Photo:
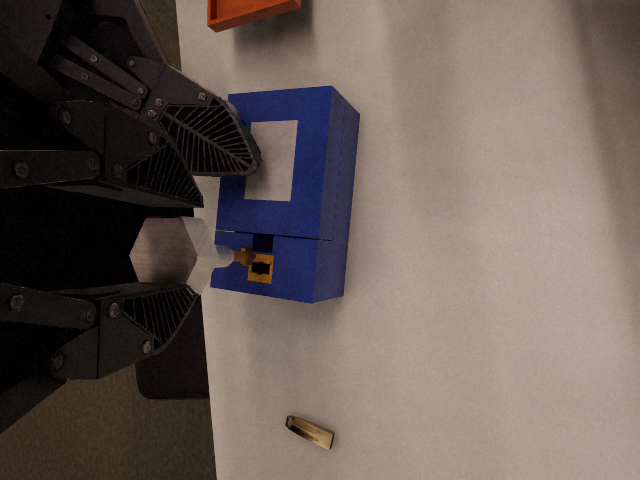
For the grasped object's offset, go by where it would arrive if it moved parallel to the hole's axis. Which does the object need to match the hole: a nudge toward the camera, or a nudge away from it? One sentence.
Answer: It needs a nudge away from the camera.
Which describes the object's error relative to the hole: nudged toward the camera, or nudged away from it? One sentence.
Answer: It's nudged toward the camera.
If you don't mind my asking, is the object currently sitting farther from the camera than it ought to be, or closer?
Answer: closer
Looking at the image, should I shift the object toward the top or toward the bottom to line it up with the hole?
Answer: Shift it toward the bottom of the image.
